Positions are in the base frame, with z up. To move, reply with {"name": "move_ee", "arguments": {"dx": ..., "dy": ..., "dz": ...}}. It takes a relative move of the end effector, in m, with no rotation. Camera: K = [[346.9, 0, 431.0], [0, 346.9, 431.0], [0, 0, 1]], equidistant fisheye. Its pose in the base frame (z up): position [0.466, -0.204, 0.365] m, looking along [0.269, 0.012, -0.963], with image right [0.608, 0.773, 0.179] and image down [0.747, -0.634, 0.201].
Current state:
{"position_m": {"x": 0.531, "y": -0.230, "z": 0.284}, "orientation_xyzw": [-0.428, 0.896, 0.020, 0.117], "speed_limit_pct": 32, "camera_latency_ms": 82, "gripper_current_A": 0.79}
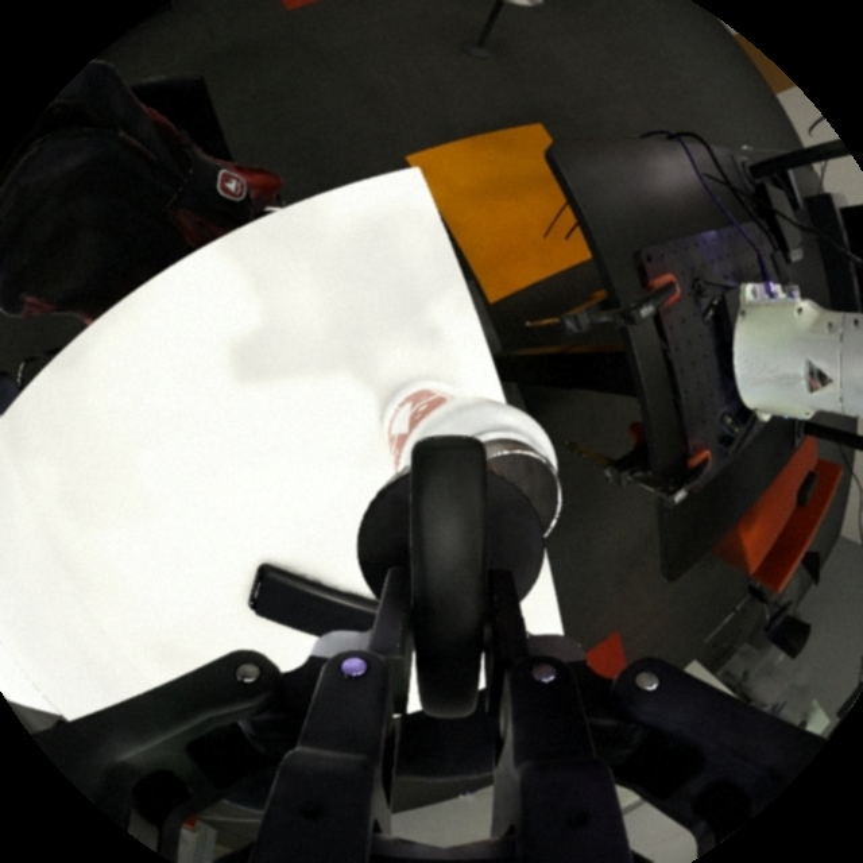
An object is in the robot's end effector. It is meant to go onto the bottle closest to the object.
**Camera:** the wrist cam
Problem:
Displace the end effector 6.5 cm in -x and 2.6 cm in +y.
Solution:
{"name": "move_ee", "arguments": {"dx": -0.065, "dy": 0.026, "dz": 0.000}}
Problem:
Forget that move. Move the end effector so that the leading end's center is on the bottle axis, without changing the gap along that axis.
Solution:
{"name": "move_ee", "arguments": {"dx": 0.016, "dy": 0.025, "dz": 0.000}}
